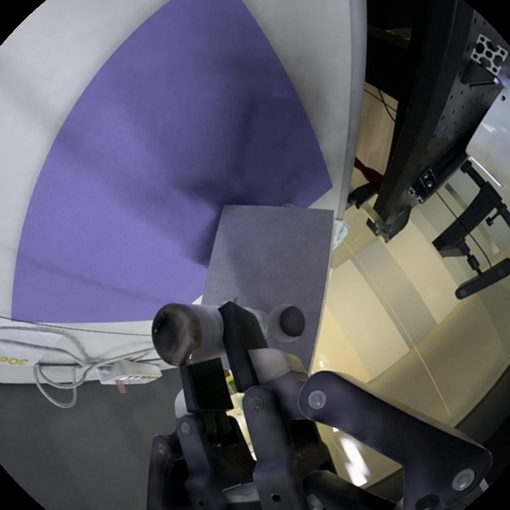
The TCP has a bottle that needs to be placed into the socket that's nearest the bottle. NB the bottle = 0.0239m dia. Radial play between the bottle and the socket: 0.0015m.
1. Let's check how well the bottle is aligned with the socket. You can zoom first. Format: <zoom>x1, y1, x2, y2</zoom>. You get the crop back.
<zoom>160, 250, 340, 430</zoom>
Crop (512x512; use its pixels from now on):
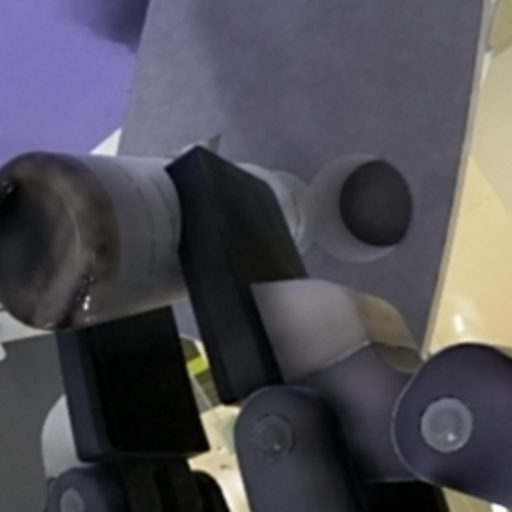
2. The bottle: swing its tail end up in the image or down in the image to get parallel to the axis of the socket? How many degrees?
1° up
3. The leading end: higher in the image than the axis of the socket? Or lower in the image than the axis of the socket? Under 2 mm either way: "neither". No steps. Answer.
neither
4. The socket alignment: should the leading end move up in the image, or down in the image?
Up
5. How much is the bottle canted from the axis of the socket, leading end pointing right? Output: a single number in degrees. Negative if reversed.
+5
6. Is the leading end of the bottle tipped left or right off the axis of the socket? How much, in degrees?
5° right
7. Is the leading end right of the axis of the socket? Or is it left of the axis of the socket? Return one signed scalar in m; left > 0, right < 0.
+0.015
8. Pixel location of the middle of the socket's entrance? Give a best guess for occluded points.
(357, 207)
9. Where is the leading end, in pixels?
(277, 216)
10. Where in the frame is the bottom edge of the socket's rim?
(358, 261)
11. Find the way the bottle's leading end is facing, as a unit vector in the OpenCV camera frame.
[0.41, 0.23, 0.88]
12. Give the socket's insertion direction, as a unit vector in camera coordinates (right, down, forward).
[0.33, 0.25, 0.91]
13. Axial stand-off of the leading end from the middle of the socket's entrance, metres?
Can't tell exactly from nearly end-on: probably 0.012 to 0.029 m. A look from the side would settle it.
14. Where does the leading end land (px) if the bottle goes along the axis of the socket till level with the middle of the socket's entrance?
(297, 213)
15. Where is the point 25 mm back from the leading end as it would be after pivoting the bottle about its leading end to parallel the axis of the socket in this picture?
(235, 221)
